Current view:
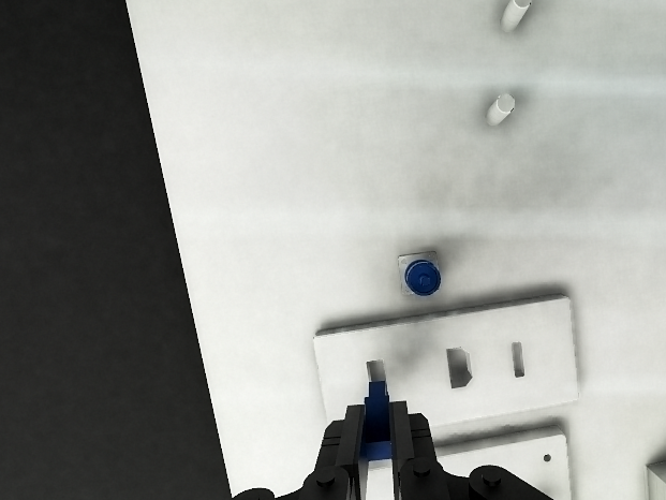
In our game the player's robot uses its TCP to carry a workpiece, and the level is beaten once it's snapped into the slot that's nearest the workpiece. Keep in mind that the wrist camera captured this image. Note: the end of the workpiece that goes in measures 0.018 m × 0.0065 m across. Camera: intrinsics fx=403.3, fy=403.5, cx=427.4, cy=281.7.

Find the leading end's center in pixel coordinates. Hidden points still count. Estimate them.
(378, 398)

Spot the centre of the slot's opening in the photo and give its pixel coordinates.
(377, 381)

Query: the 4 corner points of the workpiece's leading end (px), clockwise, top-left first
(368, 382), (385, 380), (387, 413), (372, 414)

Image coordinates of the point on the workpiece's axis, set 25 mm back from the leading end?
(378, 448)

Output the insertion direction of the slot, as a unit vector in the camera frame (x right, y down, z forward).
[-0.10, -0.12, 0.99]

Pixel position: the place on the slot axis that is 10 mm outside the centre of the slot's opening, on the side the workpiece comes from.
(377, 390)

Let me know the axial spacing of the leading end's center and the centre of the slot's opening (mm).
13.9 mm

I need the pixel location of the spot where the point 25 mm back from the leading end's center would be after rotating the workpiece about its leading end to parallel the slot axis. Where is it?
(376, 426)

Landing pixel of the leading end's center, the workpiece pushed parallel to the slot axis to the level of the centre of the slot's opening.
(379, 385)

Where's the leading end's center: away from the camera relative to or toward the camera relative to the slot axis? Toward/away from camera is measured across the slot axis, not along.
Away

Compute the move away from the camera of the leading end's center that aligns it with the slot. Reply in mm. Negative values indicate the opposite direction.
-1.8

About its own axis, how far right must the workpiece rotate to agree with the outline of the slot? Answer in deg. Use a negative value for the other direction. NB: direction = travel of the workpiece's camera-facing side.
-5

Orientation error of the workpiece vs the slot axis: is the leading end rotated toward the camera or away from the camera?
Toward

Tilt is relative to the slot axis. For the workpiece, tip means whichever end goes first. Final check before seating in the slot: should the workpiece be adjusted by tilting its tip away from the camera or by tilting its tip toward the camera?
It should be adjusted by tilting its tip 21° away from the camera.

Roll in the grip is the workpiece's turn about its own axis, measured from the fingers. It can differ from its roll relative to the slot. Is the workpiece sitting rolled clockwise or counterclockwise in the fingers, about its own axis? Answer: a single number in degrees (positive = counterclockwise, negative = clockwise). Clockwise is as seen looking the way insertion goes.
1

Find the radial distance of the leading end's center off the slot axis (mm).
2.0 mm
